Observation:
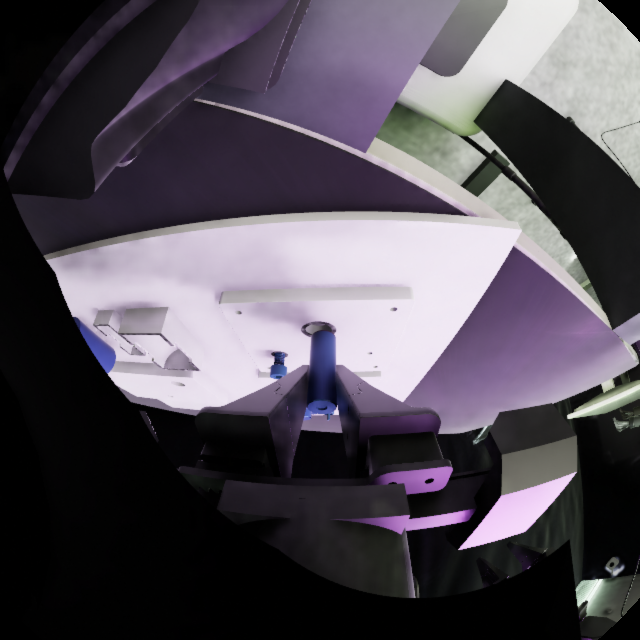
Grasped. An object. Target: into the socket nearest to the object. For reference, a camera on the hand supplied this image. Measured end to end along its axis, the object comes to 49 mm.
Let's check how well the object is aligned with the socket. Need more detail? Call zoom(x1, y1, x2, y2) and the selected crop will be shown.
zoom(240, 280, 380, 420)
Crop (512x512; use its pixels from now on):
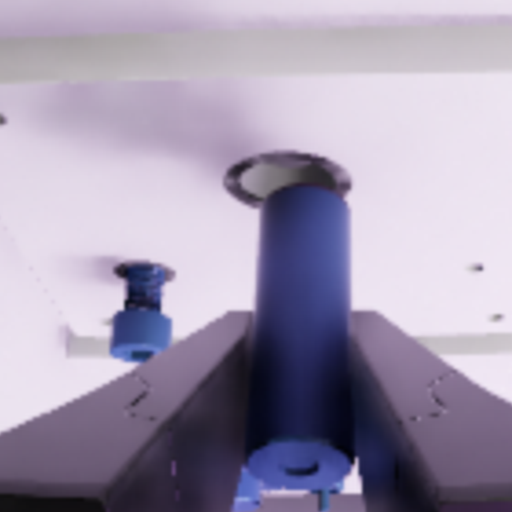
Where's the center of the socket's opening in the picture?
[287, 183]
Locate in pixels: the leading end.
[305, 212]
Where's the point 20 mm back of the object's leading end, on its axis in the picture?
[302, 305]
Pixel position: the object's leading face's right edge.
[351, 213]
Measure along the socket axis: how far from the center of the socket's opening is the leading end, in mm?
6 mm
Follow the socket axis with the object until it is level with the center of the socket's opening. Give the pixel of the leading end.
[305, 182]
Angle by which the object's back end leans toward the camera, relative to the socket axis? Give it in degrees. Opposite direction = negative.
16.1
